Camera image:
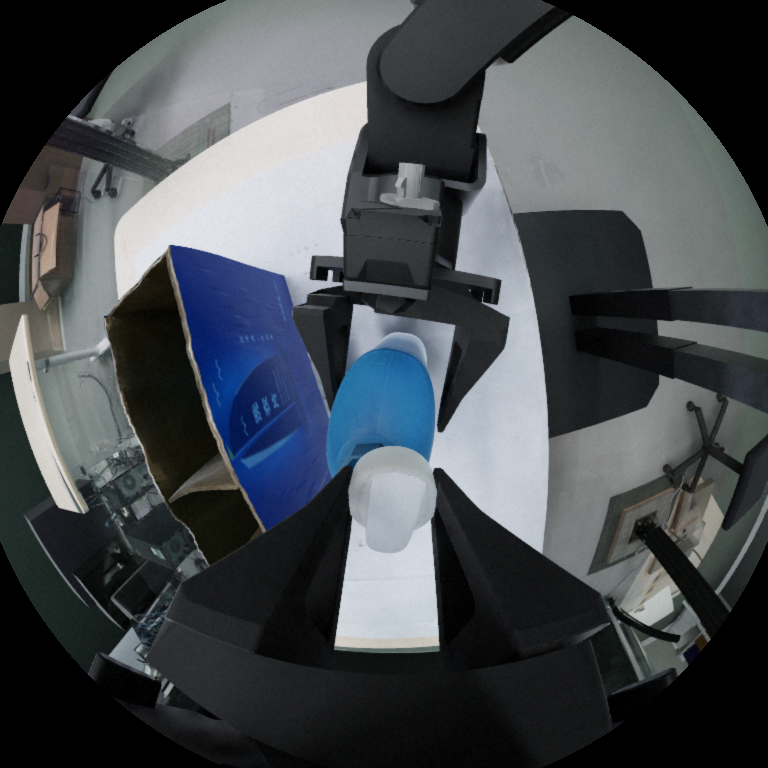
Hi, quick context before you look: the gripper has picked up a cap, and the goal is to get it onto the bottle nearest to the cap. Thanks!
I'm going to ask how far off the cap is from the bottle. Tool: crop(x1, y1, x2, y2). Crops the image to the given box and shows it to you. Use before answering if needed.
crop(300, 370, 500, 570)
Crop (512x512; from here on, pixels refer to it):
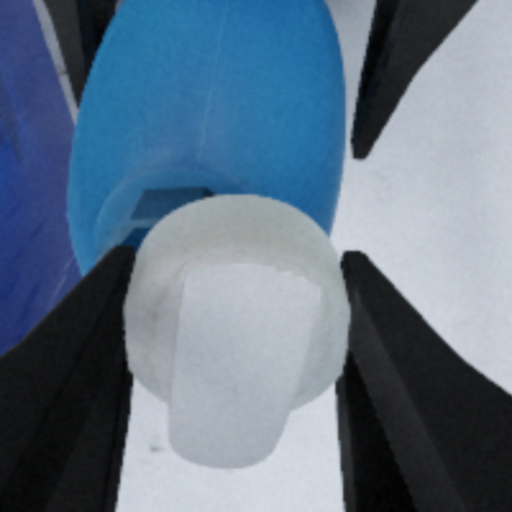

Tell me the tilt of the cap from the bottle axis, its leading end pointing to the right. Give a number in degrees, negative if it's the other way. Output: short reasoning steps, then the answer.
Leading end at (236, 282)
20 mm back along its center line: (235, 373)
If it were straight, that would be at (223, 364)
The difference has a component of 14.2 px to the right
At about 7.79 px/mm, that's 14.2 / 7.79 = 1.8 mm
Its tail end leans asin(1.8 / 20) = 5° that way, so its leading end points to the left
=> -5

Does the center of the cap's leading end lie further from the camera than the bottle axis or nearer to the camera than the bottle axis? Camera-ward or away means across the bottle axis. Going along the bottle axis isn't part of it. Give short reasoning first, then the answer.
Leading end at (236, 282), bottle at (174, 286)
Gap along the axis ≈ 2.4 mm
Pushed straight on, it lands at (238, 274)
Its miss has a component of 25.8 px nearer to the camera
Scale that way ≈ 5.28 px/mm
Offset = 25.8 / 5.28 = 4.9 mm
=> Nearer

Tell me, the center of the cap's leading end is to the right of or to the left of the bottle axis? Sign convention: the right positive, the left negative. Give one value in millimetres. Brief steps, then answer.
Leading end at (236, 282), bottle at (174, 286)
Gap along the axis ≈ 2.4 mm
Pushed straight on, it lands at (238, 274)
Its miss has a component of 58.9 px to the right
Scale that way ≈ 6.43 px/mm
Offset = 58.9 / 6.43 = 9.2 mm
=> +9.2

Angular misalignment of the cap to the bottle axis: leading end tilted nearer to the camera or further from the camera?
Nearer

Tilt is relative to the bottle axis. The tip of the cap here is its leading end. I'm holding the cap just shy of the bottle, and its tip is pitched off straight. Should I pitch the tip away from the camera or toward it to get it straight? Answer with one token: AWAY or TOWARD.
AWAY

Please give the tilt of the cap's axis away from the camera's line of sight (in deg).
37 deg

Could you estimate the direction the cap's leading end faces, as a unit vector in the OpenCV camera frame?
[0.03, -0.30, 0.95]

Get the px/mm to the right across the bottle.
6.4

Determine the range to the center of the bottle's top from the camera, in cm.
11.7 cm

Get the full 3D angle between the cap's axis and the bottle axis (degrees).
6 deg
